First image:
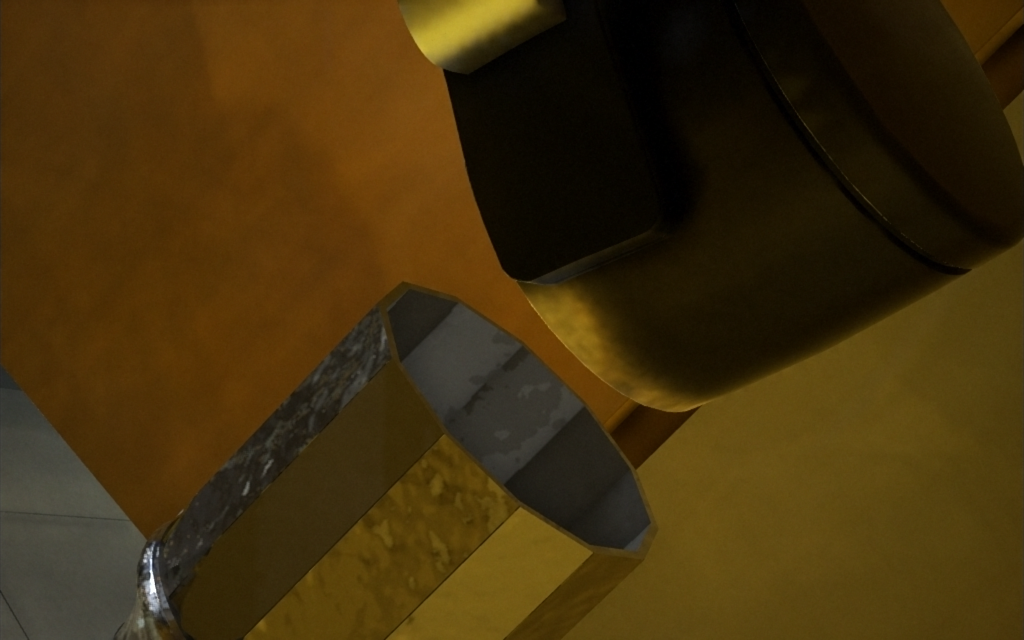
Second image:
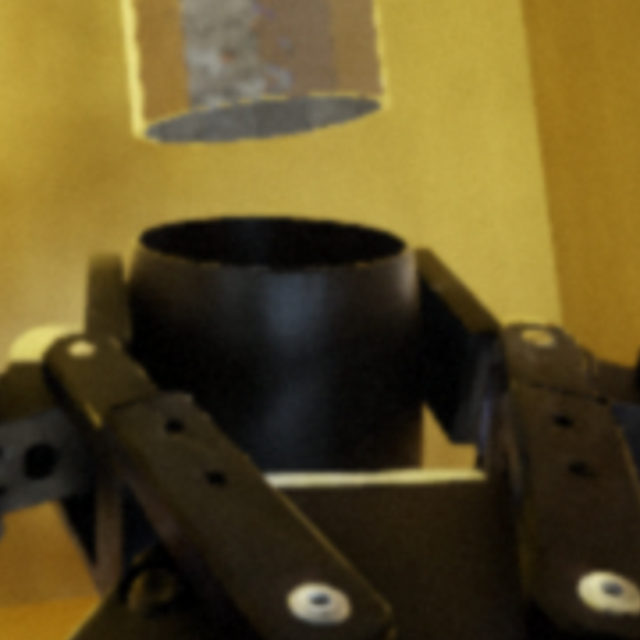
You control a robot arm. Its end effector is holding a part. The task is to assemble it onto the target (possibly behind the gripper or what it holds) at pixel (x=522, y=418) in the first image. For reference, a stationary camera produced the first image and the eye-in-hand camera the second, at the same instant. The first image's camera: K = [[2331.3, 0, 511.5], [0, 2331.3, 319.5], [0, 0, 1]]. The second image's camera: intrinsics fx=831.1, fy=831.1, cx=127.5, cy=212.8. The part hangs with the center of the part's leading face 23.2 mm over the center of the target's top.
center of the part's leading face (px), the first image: (588, 245)
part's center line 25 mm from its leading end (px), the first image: (738, 146)
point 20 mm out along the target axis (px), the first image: (623, 316)
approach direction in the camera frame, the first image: [-0.66, 0.68, 0.30]
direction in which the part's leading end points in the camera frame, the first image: [-0.75, 0.49, 0.45]
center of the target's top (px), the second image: (259, 122)
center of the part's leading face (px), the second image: (268, 237)
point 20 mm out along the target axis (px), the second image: (269, 222)
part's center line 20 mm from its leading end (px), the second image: (267, 340)
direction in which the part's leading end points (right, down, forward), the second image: [-0.01, -0.98, -0.17]
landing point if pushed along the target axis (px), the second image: (255, 114)
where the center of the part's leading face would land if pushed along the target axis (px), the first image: (472, 364)

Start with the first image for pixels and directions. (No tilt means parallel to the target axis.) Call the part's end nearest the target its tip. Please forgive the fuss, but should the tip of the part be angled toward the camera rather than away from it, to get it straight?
Yes

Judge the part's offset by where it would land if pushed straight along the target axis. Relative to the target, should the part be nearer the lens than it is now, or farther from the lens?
Nearer
